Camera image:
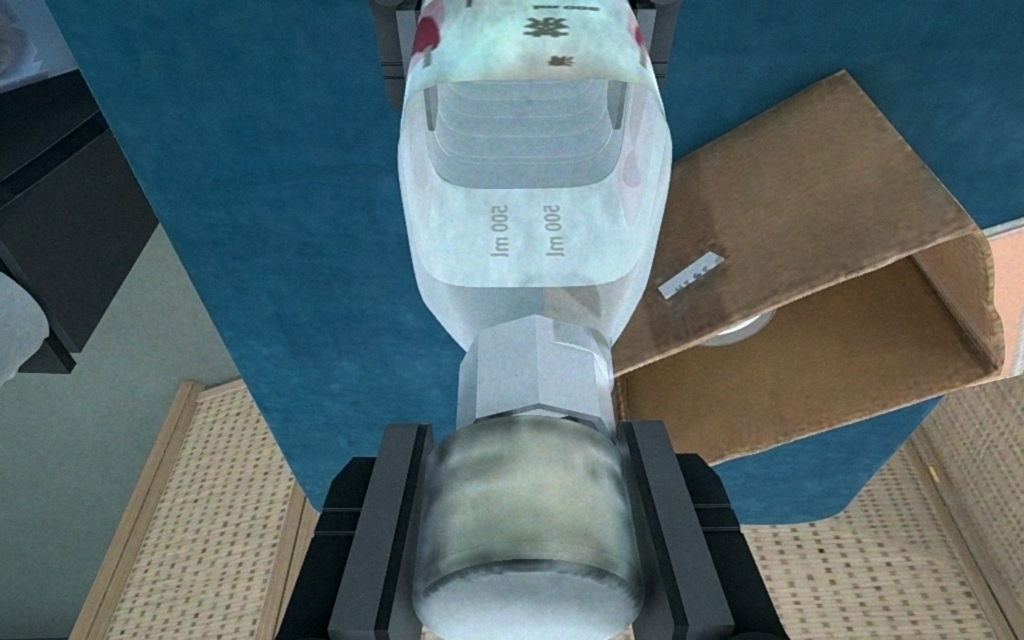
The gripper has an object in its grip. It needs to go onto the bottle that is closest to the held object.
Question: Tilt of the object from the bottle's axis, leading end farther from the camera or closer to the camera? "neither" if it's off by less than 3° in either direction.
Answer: farther
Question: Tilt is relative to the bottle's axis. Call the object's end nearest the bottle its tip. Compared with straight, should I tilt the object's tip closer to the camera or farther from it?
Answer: Closer to the camera.
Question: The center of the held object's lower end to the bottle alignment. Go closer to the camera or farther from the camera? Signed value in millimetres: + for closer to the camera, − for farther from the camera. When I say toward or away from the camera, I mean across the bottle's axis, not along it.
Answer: 1.5
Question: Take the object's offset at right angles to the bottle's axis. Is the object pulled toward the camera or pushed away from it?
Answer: pushed
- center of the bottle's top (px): [536, 450]
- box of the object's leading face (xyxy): [423, 413, 626, 529]
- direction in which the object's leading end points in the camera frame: [-0.01, -0.68, 0.74]
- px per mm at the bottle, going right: 6.2
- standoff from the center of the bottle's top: 4.0 mm
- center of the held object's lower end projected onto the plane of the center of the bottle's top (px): [524, 455]
